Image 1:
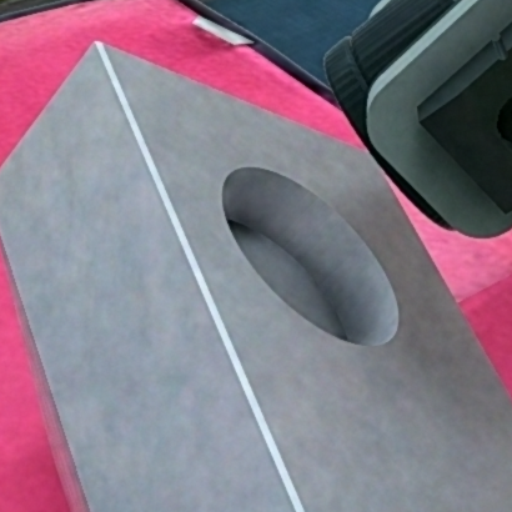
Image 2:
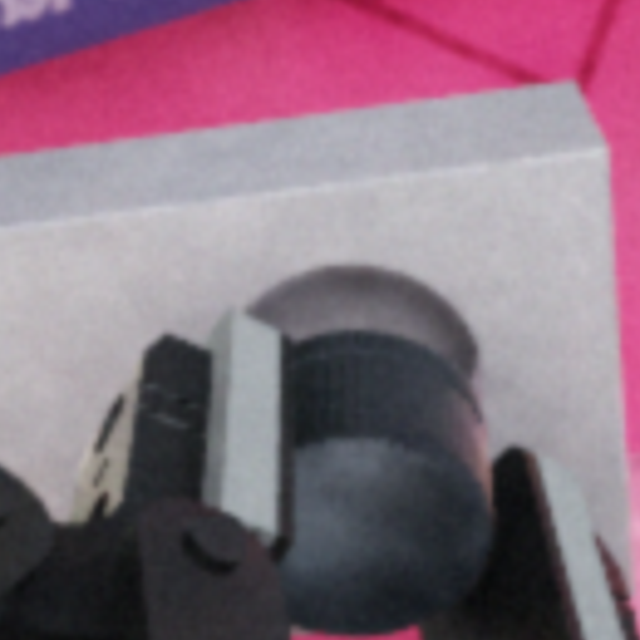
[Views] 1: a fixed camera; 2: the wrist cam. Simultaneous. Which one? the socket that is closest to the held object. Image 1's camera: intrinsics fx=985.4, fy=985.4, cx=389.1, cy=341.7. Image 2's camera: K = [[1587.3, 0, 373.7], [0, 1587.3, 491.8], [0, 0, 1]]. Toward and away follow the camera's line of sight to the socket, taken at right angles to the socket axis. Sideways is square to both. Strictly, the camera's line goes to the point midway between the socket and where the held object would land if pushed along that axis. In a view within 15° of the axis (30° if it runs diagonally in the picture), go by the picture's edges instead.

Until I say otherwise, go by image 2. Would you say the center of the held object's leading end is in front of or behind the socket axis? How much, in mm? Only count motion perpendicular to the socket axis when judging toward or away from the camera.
3.9 mm in front

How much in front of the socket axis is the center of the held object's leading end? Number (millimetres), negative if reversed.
3.9

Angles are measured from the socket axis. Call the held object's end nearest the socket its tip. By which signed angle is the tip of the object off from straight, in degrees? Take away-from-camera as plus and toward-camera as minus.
-10°

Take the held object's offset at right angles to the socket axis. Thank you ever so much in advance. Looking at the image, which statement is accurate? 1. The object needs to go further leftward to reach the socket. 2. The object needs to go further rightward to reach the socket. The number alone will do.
1

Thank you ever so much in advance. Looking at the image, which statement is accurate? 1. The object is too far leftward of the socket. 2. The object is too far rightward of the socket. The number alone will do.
2

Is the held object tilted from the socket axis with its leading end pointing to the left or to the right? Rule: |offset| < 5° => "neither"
neither
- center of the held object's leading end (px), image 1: (391, 144)
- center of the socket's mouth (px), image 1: (314, 253)
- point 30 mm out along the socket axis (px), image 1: (464, 106)
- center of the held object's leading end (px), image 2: (356, 436)
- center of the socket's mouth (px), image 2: (350, 390)
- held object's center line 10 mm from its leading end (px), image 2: (357, 494)
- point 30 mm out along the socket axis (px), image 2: (351, 512)
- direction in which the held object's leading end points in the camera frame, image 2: [-0.01, -0.63, 0.78]
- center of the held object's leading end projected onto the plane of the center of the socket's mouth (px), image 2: (355, 360)
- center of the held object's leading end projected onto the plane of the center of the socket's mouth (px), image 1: (293, 243)

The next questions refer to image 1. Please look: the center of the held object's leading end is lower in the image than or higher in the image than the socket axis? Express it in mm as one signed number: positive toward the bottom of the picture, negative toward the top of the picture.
-3.2

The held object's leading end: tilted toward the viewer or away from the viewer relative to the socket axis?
toward

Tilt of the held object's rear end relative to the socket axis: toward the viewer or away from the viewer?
away
